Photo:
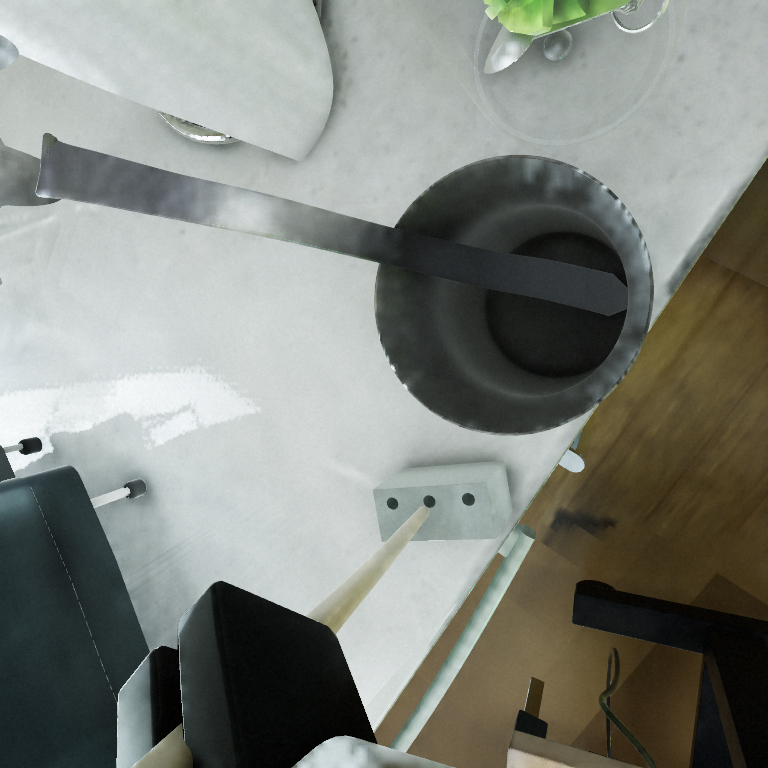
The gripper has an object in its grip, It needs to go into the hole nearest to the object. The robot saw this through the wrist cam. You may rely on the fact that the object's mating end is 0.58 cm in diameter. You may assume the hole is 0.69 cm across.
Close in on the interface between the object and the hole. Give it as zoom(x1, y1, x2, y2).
zoom(380, 450, 480, 550)
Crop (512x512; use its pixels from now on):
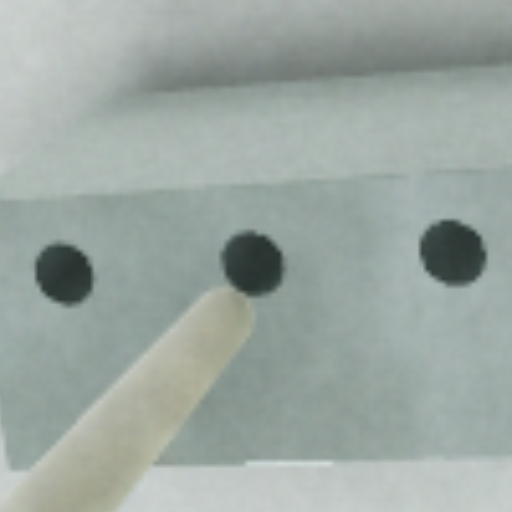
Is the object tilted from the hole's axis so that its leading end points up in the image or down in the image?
down
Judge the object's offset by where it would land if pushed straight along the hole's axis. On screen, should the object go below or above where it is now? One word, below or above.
below
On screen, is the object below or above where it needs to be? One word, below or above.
above
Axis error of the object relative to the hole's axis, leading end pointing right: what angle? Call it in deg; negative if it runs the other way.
-12.1
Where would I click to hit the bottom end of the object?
(226, 316)
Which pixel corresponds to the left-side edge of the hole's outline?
(221, 259)
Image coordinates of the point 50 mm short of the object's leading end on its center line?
(161, 384)
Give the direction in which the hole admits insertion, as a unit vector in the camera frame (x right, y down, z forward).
[0.39, -0.12, 0.92]
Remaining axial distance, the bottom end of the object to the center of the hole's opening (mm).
20 mm
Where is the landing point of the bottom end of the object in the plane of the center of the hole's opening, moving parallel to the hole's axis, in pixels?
(288, 252)
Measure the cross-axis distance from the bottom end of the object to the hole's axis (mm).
4 mm
